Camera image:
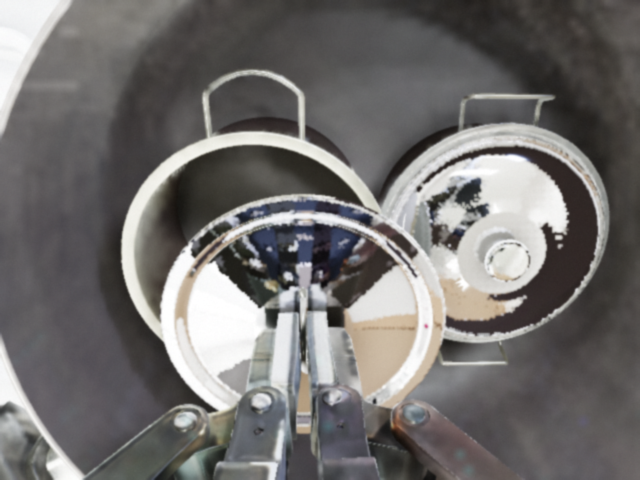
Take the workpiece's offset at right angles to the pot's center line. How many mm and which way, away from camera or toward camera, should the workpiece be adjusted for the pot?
16 mm toward the camera.
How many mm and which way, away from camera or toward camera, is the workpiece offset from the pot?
16 mm away from the camera.
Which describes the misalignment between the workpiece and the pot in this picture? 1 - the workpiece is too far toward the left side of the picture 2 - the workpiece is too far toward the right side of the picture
2
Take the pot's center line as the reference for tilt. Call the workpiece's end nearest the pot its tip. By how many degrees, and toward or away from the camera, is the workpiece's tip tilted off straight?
4.4 degrees, toward the camera.
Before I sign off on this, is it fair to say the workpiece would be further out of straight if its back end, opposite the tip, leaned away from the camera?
Yes
